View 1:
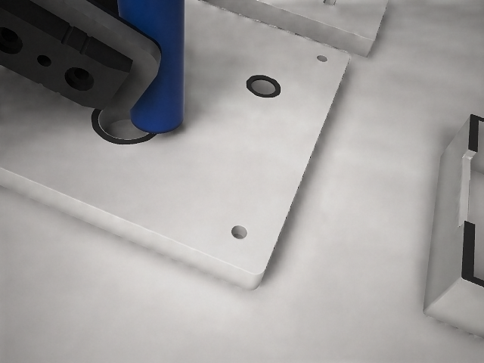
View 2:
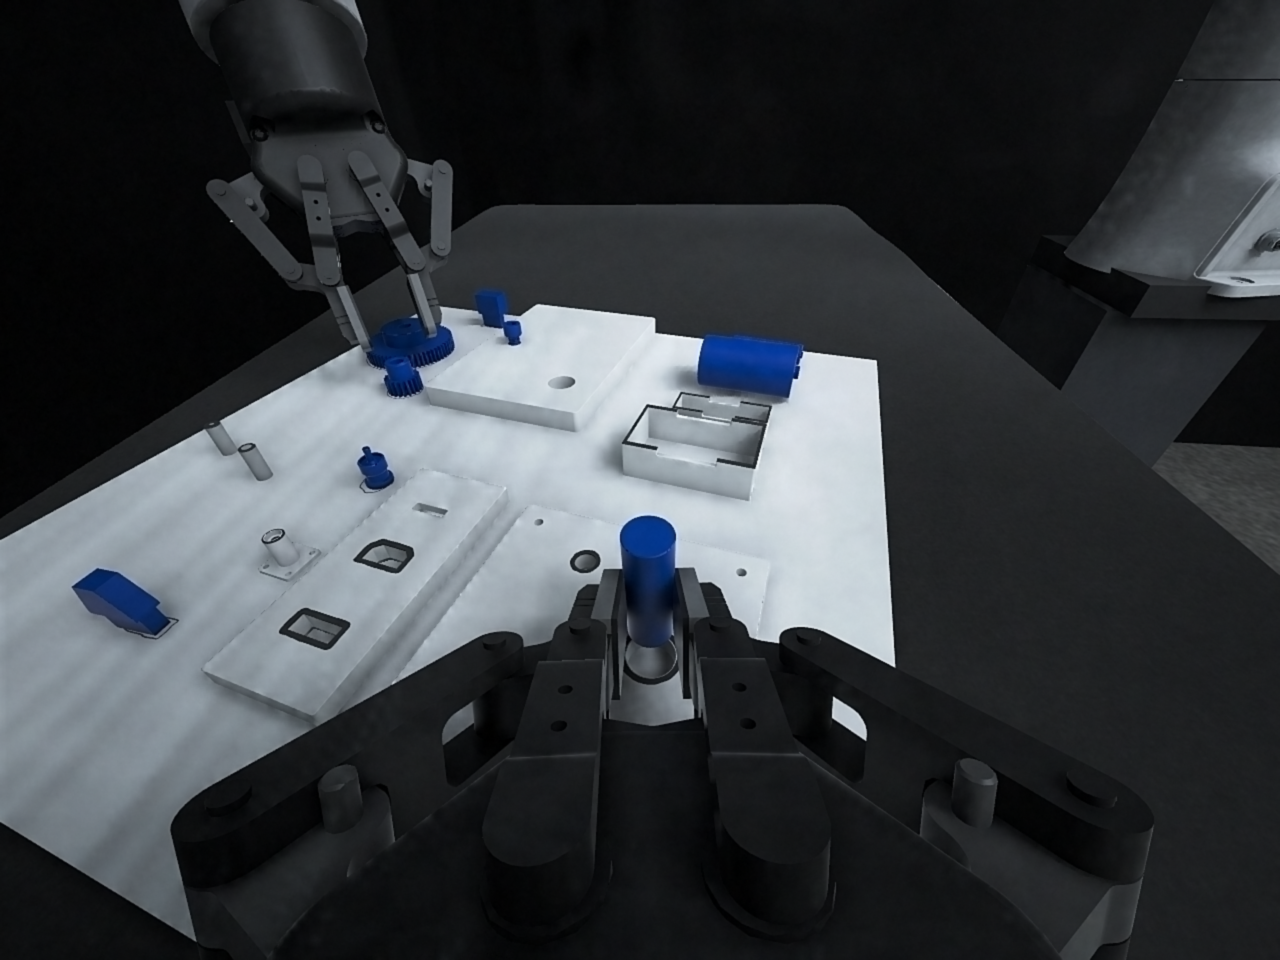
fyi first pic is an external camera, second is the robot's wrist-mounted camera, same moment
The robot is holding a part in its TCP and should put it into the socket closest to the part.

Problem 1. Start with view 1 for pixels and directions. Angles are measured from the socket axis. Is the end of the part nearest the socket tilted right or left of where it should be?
right
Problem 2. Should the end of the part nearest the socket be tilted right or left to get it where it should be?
left
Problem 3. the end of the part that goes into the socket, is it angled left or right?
right
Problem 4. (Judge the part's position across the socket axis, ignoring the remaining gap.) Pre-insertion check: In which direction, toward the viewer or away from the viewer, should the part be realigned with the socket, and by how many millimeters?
Away from the viewer, 1.5 mm
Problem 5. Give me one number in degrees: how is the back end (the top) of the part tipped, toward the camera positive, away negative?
-2°
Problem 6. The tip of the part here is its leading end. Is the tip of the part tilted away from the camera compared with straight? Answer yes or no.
no
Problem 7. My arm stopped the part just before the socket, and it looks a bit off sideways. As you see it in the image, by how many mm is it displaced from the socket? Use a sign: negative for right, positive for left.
-8.8 mm
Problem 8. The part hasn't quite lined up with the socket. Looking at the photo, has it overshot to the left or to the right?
It has overshot to the right.
